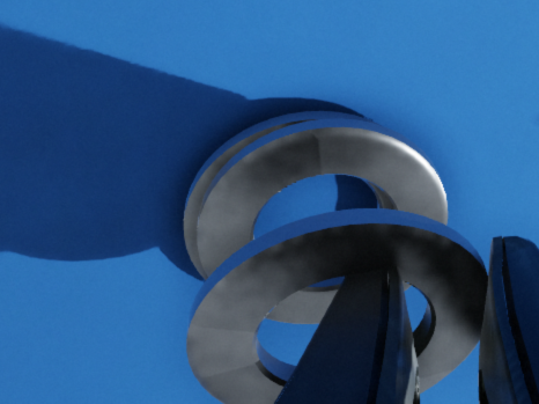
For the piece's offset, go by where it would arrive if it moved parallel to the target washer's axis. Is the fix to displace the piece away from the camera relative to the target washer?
Yes

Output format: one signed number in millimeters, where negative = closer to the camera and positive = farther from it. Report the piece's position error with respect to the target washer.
-5.9

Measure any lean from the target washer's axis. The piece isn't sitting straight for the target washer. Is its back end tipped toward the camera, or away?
Away

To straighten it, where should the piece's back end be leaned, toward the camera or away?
It should be leaned toward the camera.
